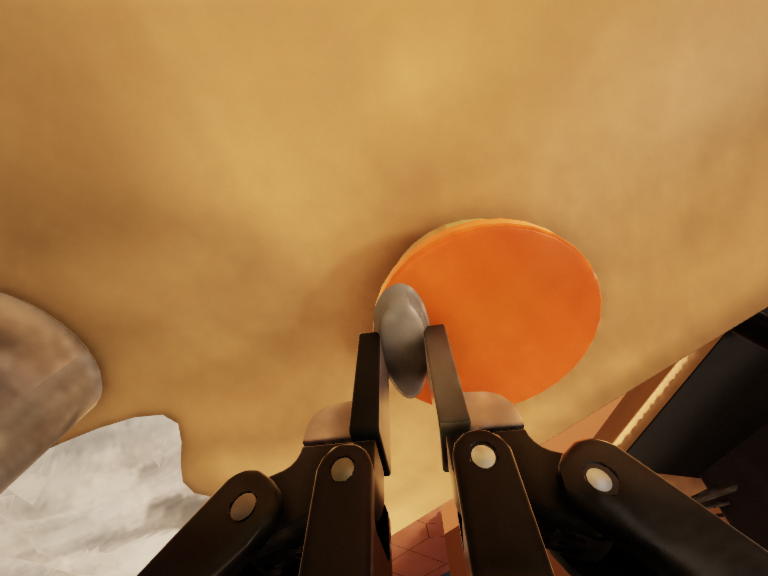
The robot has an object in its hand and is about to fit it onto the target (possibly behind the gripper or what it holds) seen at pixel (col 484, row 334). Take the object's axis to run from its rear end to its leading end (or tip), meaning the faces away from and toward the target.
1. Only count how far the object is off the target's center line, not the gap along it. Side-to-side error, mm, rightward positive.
-27.7 mm
